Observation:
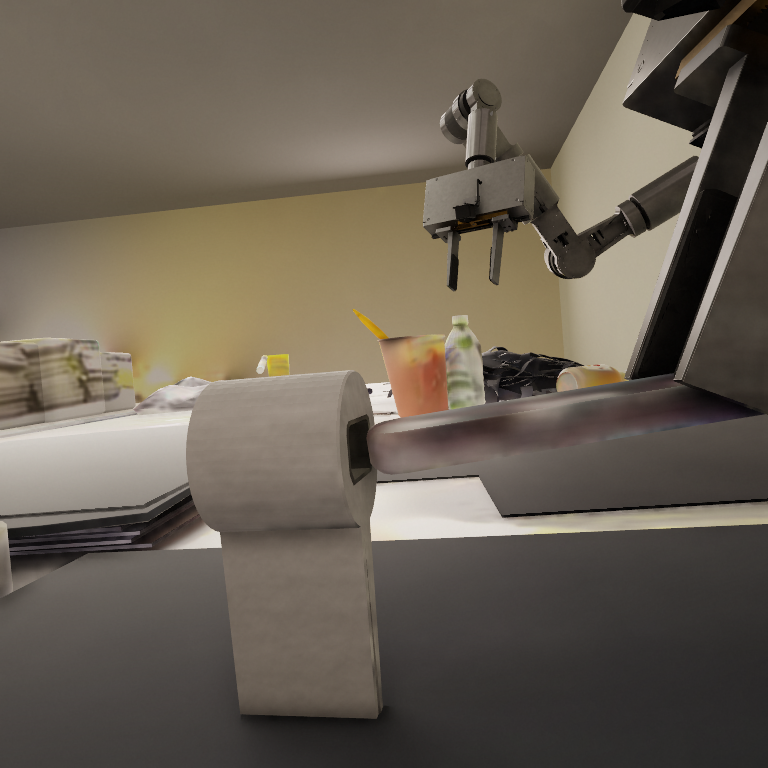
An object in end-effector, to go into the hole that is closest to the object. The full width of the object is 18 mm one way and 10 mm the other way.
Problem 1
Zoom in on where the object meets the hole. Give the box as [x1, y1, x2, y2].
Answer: [290, 300, 720, 730]
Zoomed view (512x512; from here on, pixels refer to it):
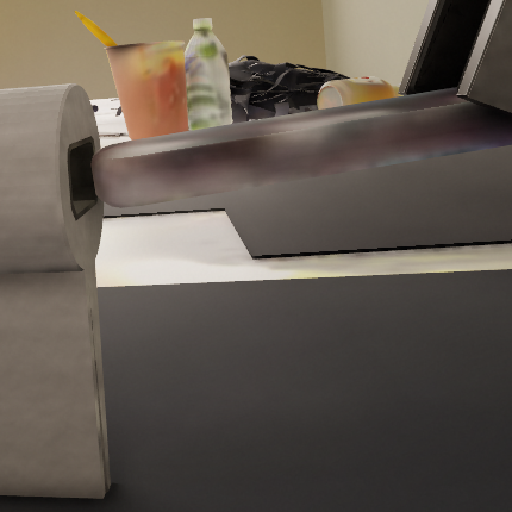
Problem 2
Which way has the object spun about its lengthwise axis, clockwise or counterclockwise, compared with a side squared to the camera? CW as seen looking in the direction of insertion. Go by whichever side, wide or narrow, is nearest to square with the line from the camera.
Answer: counterclockwise
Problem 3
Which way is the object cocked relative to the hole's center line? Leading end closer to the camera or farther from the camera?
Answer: closer
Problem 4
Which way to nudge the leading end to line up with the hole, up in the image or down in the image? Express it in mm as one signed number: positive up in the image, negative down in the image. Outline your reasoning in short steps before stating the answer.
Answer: Leading end at (93, 178), hole at (84, 175)
Gap along the axis ≈ 1.0 mm
Pushed straight in, it lands at (88, 178)
Its miss has a component of 2.6 px down in the image
Scale that way ≈ 5.0 px/mm
Offset = 2.6 / 5.0 = 0.5 mm
So: 0.5
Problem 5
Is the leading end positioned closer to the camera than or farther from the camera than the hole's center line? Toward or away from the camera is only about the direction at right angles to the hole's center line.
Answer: farther
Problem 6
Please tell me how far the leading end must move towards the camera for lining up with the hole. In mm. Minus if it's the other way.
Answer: 3.6
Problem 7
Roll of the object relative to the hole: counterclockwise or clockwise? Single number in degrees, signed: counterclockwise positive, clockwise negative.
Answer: 9
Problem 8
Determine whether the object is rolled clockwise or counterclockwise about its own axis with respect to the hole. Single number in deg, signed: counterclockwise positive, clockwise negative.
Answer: 9
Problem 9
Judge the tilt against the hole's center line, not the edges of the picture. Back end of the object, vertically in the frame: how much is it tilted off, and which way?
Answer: 6°, up
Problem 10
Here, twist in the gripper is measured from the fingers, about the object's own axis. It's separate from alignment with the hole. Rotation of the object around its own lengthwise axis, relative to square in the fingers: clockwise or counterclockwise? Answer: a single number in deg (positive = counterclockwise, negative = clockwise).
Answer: 8
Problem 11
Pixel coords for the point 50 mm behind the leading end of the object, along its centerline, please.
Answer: (335, 138)
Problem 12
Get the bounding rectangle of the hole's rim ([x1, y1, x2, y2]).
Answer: [69, 141, 96, 212]
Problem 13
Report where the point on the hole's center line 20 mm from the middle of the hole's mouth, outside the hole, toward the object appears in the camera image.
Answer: (184, 170)
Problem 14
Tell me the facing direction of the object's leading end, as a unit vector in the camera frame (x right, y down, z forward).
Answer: [-0.99, 0.16, -0.01]
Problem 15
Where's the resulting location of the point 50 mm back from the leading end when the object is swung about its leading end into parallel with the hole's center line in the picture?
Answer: (349, 163)
